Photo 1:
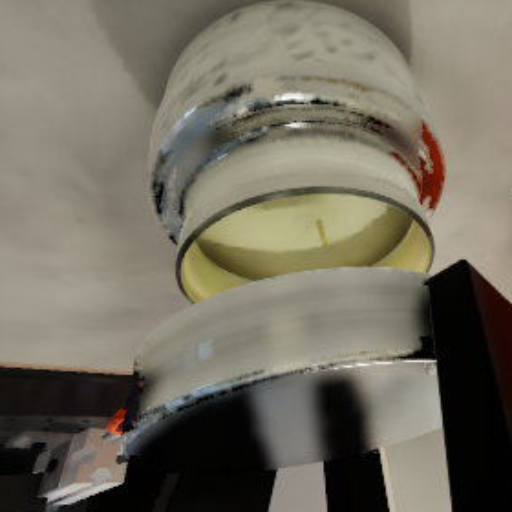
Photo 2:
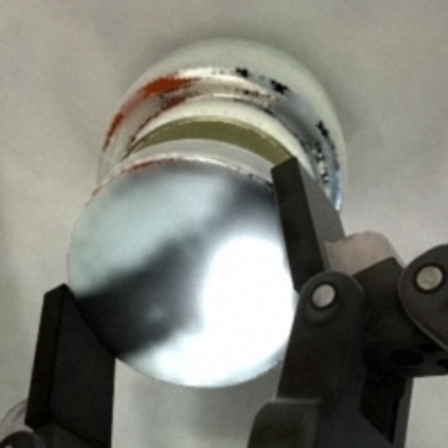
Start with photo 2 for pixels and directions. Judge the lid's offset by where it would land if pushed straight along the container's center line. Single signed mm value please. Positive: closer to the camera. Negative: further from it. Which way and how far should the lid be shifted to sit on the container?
2

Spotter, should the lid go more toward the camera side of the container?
Yes

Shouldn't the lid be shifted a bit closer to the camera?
Yes

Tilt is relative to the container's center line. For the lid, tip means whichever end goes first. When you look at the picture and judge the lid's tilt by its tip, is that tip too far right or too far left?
The tip is too far right.
